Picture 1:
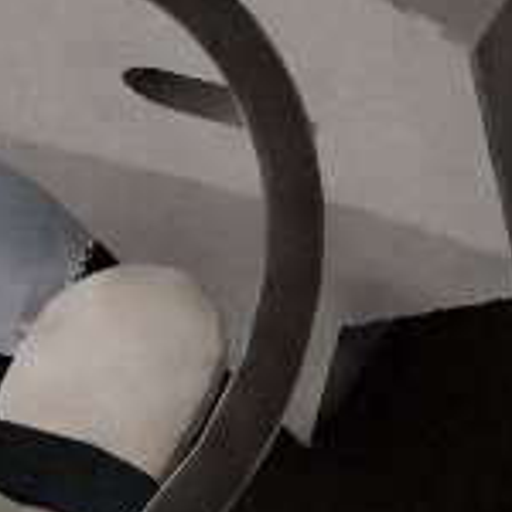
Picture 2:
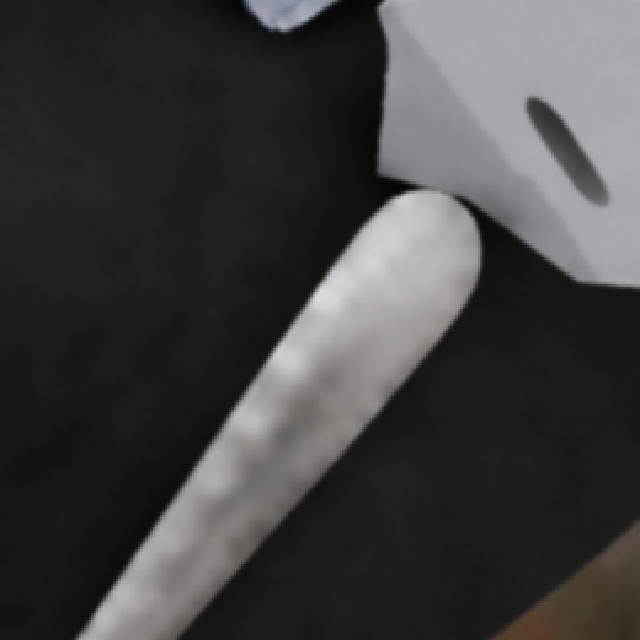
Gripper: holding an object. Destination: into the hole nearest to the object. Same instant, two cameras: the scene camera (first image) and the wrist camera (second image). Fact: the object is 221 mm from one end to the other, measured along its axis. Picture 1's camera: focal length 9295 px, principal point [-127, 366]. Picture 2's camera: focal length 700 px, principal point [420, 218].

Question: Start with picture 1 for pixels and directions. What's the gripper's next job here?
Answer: Swing the object's rear end 5.9 degrees left and 3.9 degrees towards the camera, pivoting on its leading end. Move the object 4.6 mm left and 11.3 mm towards the camera. Then slide it straight in.

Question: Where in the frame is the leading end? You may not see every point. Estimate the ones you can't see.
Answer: [166, 270]

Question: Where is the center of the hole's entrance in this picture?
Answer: [220, 103]

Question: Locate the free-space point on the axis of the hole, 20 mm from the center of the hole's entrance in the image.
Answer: [125, 248]

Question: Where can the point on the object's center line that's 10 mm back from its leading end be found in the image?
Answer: [126, 351]

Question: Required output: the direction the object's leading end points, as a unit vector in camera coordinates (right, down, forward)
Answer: [0.40, -0.79, 0.45]

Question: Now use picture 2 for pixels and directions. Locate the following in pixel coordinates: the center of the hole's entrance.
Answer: [569, 154]

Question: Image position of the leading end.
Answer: [463, 207]

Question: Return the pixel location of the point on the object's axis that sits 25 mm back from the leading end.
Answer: [360, 340]

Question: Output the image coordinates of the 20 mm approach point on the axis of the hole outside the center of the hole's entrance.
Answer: [497, 256]

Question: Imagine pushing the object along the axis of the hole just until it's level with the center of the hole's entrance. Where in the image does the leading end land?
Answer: [505, 151]

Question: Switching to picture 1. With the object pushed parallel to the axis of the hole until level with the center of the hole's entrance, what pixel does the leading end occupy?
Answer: [224, 181]

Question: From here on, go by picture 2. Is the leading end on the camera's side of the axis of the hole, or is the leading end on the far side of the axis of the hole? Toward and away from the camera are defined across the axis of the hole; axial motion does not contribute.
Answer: Far side

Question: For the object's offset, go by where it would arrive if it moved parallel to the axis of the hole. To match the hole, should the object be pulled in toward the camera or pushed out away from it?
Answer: Pulled in
